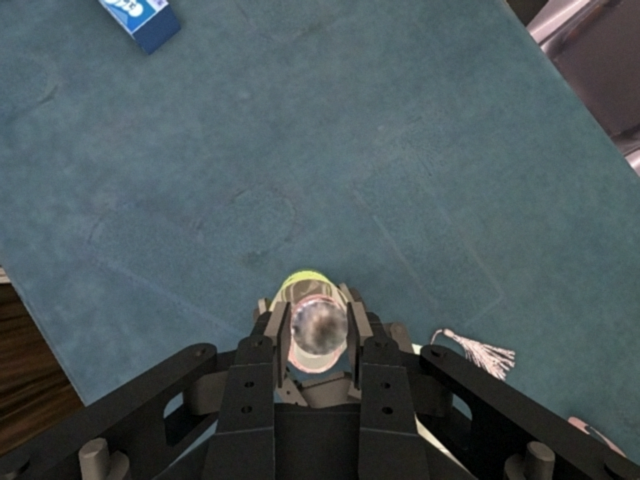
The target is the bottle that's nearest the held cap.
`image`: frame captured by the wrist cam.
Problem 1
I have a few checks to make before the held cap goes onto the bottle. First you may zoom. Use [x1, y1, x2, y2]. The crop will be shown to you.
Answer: [240, 240, 410, 410]
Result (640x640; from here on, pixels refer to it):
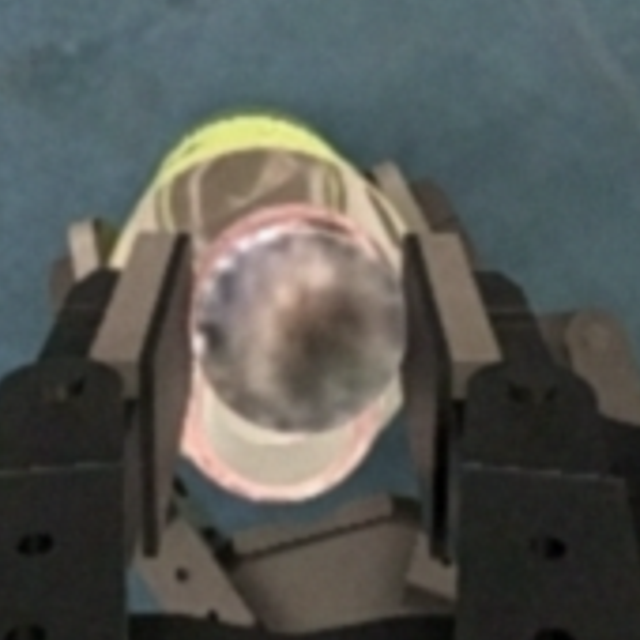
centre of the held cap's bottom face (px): (295, 310)
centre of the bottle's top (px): (279, 408)
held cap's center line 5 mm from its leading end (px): (295, 320)
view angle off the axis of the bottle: 15°
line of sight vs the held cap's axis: 14°
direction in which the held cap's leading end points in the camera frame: [0.01, 0.00, 1.00]
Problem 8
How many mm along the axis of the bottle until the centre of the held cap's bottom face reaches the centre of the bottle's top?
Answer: Hard to tell when looking along the axis: about 0 to 16 mm. A look from the side would help.
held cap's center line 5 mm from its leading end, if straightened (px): (295, 317)
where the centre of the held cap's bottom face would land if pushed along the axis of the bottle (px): (296, 296)
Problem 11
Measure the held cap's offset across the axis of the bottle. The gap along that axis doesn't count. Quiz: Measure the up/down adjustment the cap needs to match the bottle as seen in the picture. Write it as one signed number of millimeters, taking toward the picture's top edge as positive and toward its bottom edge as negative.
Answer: -15.5 mm
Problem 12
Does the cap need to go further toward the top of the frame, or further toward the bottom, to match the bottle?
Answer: Further toward the bottom
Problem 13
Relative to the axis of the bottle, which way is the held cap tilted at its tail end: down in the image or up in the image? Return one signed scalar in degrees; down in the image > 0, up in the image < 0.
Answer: 4
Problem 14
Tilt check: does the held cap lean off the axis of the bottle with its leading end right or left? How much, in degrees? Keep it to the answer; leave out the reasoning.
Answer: 0°
